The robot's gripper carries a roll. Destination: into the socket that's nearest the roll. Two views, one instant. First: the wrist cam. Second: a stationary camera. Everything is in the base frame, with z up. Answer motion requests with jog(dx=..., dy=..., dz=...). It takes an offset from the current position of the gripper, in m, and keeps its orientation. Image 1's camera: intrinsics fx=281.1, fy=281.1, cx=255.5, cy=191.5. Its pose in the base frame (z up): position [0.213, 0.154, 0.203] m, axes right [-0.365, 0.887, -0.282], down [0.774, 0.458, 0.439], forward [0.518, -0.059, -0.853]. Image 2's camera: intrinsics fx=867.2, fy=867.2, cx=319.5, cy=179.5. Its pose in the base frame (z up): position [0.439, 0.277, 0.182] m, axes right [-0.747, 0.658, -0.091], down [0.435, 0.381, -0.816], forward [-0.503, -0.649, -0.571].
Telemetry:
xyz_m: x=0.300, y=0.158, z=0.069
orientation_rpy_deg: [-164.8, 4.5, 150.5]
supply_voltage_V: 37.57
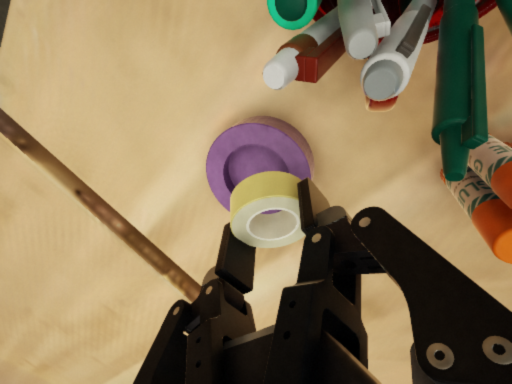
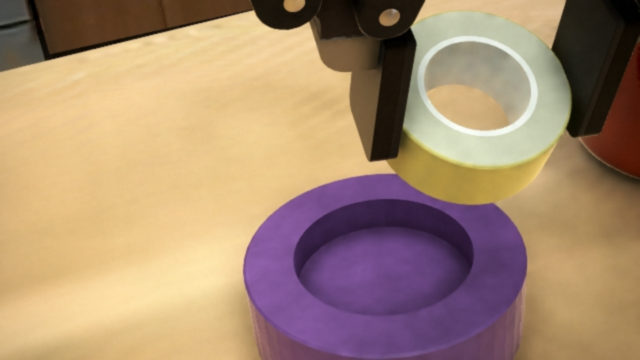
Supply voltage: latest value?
37.57 V

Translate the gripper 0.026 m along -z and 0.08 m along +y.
jog(dx=0.000, dy=0.080, dz=-0.026)

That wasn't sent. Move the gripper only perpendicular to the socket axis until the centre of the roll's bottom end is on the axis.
jog(dx=0.014, dy=-0.016, dz=0.000)
